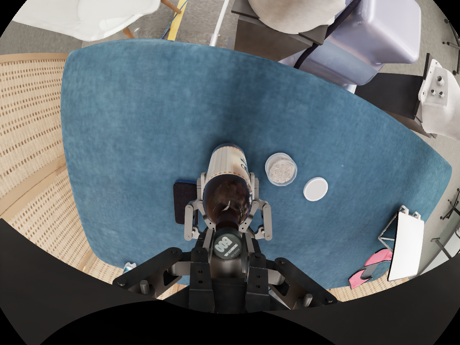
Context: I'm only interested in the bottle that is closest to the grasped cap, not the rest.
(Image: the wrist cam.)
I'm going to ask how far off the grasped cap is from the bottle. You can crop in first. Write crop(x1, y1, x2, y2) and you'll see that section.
crop(170, 190, 270, 290)
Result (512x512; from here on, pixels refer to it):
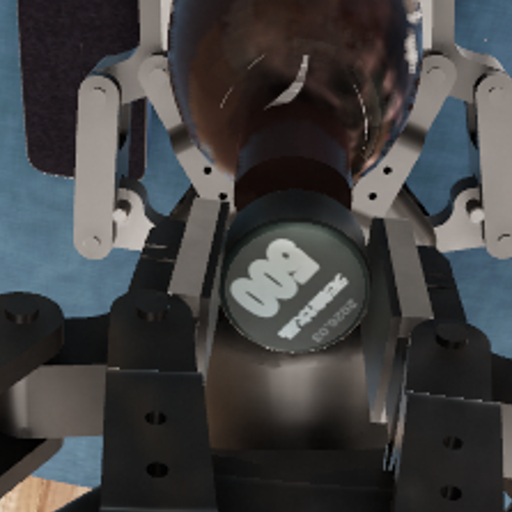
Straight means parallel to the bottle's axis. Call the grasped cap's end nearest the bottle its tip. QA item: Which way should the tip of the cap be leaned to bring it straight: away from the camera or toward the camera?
The tip should be leaned 22° toward the camera.
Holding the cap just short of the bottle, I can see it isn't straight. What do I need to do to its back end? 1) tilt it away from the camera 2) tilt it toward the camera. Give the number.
1
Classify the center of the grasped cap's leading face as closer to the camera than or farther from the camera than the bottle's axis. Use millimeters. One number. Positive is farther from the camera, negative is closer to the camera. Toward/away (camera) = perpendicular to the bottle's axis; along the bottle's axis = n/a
4.5
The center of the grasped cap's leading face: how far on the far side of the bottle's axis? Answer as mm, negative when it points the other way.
4.5
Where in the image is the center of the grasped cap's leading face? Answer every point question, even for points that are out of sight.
[295, 254]
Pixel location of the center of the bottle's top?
[292, 200]
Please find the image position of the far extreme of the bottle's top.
[292, 241]
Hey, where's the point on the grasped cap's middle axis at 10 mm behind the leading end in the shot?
[295, 276]
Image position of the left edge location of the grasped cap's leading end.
[223, 252]
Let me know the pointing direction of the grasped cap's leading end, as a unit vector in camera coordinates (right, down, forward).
[-0.01, -0.08, 1.00]
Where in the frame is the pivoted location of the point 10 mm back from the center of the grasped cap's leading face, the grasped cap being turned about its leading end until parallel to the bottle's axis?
[295, 292]
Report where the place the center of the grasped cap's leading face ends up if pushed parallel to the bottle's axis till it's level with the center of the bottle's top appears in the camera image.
[295, 216]
